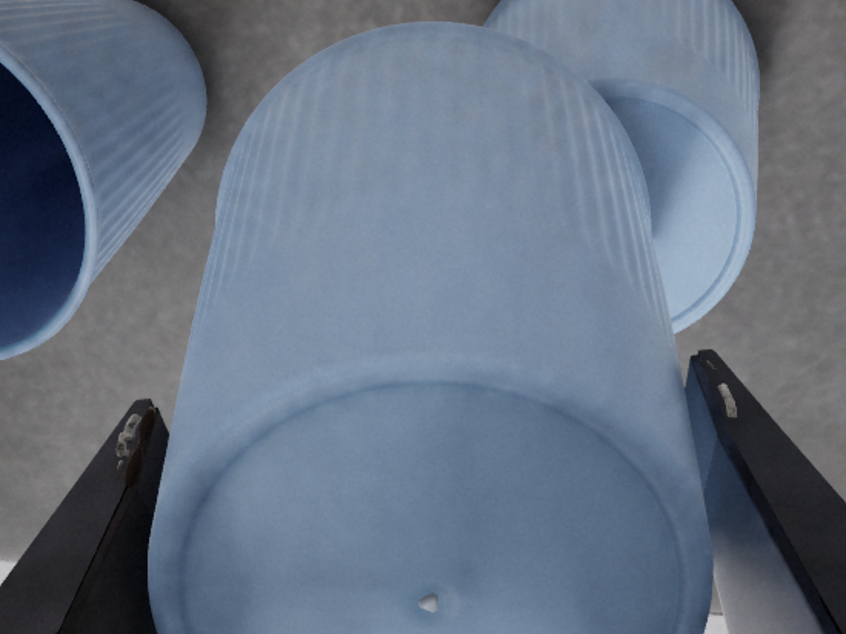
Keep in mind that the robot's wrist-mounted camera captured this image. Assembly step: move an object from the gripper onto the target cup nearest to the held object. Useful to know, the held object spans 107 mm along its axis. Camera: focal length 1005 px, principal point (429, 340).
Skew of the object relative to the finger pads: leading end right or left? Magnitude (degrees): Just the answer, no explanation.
Right, 1 degree
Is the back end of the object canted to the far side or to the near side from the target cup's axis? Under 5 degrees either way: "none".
none
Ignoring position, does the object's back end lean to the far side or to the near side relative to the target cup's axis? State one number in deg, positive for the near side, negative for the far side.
3
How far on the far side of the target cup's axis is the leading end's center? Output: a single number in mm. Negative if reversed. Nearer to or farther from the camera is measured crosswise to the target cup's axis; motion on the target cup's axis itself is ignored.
8.2
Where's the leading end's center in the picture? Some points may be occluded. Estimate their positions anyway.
(432, 244)
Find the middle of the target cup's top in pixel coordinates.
(607, 224)
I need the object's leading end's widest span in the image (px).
432 px
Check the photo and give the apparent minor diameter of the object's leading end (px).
408 px
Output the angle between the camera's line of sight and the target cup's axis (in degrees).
20 degrees
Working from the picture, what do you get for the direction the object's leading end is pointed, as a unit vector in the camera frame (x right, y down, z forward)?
[0.01, -0.43, 0.90]
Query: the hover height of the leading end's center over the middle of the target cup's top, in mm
9.4 mm
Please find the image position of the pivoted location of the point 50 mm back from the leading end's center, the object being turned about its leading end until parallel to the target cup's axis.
(381, 361)
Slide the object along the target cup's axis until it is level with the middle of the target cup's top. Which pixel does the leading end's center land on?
(440, 227)
